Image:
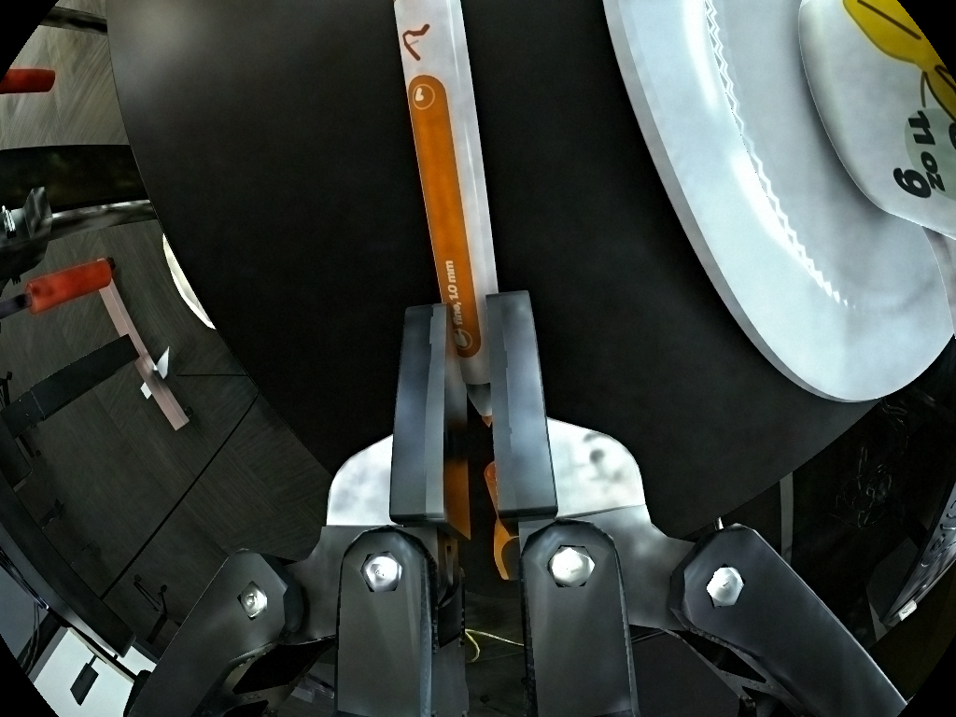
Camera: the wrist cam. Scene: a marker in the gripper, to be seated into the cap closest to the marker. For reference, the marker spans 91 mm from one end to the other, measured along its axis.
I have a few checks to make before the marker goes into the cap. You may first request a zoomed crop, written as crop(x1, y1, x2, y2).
crop(330, 280, 610, 560)
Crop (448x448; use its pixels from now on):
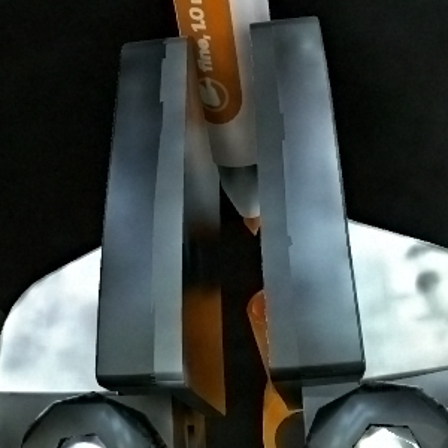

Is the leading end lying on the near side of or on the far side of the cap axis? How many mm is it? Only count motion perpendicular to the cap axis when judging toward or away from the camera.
4.2 mm to the near side

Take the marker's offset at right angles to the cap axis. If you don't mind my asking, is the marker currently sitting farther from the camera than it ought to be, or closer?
closer

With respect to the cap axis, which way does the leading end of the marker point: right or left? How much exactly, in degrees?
5 degrees left

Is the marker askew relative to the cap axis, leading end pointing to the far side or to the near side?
far side

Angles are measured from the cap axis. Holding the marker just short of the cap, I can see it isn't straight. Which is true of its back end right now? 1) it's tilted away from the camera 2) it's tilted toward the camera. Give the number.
2

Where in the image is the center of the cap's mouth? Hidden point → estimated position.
(277, 302)

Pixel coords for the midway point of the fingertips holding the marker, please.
(233, 85)

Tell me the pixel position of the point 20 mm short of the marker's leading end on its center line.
(237, 116)

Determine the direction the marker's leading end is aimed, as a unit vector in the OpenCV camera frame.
[0.13, 0.84, 0.52]

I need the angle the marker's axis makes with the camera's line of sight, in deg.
48

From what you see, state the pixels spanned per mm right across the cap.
6.2
